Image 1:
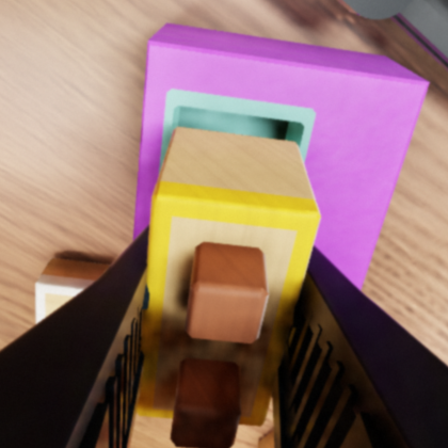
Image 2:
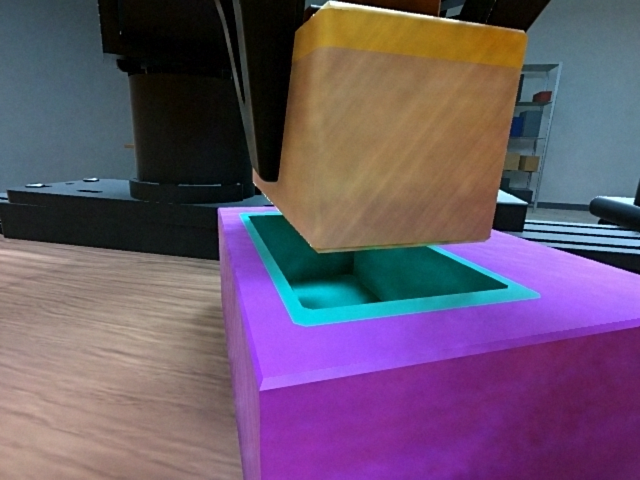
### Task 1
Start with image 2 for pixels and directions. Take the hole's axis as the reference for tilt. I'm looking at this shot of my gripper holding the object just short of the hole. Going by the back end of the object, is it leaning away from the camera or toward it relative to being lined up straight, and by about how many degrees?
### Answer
Toward the camera, 2.3°

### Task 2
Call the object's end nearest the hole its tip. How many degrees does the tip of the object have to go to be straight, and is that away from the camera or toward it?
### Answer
2.3°, toward the camera

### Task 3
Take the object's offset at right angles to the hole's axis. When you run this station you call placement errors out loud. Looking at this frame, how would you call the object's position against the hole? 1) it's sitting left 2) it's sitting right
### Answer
1

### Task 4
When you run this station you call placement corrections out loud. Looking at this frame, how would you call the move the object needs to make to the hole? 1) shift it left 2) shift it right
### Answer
2

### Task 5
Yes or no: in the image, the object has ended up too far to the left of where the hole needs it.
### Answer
Yes
